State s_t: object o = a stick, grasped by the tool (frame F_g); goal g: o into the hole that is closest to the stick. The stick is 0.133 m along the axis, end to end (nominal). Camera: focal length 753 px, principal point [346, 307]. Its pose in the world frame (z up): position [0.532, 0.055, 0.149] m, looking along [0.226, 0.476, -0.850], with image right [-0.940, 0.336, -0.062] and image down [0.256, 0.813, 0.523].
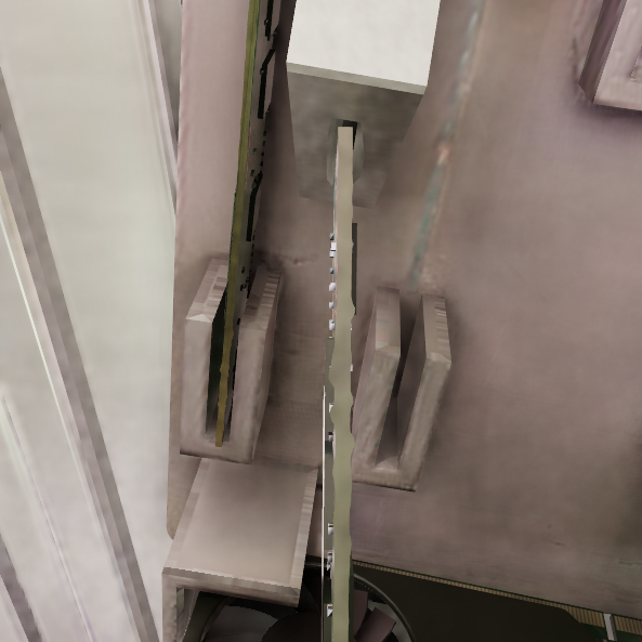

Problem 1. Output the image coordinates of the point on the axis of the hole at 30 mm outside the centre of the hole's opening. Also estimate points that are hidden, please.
[305, 404]
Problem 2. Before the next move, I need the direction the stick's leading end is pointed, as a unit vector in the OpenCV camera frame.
[0.01, -1.00, 0.02]
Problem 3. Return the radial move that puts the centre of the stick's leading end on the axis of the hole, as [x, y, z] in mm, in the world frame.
[2.6, 5.3, -8.5]
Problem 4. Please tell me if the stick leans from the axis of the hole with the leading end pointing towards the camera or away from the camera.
towards
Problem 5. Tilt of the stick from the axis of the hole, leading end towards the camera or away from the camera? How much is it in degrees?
2° towards
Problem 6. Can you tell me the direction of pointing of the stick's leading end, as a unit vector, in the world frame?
[-0.26, -0.80, -0.54]
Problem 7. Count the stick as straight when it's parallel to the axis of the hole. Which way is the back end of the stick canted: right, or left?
It's canted right.
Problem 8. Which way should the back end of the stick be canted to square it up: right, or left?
It should be canted left.
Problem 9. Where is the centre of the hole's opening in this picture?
[344, 160]
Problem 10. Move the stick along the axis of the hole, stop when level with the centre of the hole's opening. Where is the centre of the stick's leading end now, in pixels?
[345, 136]
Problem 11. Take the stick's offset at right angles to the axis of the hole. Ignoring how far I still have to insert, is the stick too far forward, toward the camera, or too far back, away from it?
It's too far forward.
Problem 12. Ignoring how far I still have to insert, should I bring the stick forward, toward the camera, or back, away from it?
I should bring it back.
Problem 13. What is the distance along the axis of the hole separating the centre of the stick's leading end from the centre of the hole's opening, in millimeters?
3.0
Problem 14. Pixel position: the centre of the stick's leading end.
[341, 163]
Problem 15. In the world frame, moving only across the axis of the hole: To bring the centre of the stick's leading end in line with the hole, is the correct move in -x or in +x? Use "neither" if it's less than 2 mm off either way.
+x
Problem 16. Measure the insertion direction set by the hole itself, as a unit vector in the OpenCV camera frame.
[0.16, -0.99, 0.05]
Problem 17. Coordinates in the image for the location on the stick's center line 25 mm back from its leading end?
[339, 394]
